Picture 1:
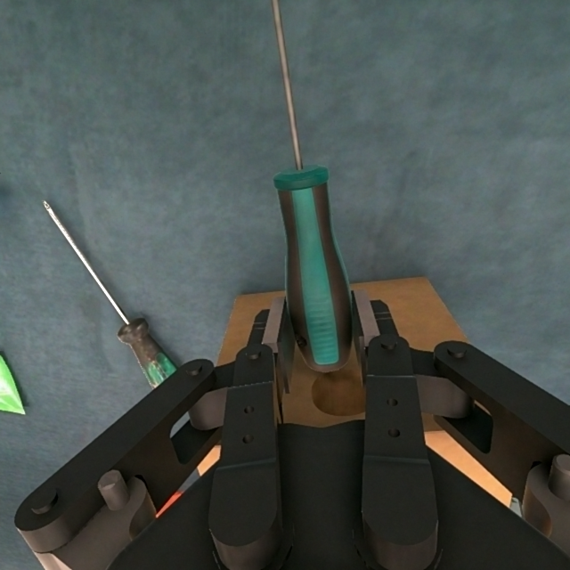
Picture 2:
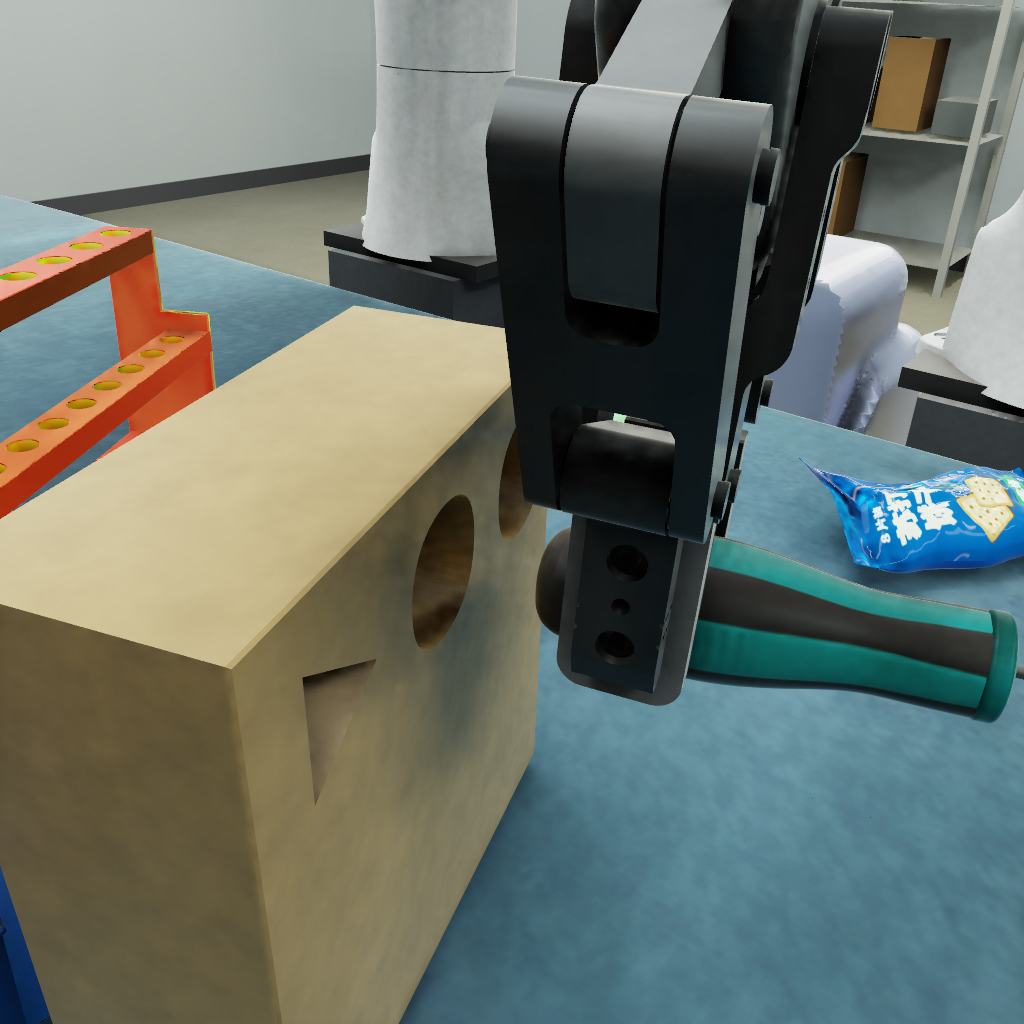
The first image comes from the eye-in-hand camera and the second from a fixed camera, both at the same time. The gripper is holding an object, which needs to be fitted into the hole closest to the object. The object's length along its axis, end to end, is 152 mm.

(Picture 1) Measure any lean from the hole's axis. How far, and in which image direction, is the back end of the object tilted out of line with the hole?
2° to the left

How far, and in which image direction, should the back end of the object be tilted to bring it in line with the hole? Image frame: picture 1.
2° to the right

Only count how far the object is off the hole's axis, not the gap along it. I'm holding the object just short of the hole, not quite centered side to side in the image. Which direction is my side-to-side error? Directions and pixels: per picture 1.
Leftward.

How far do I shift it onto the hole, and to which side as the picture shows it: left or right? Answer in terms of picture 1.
6 mm to the right

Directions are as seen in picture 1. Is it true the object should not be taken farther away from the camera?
No
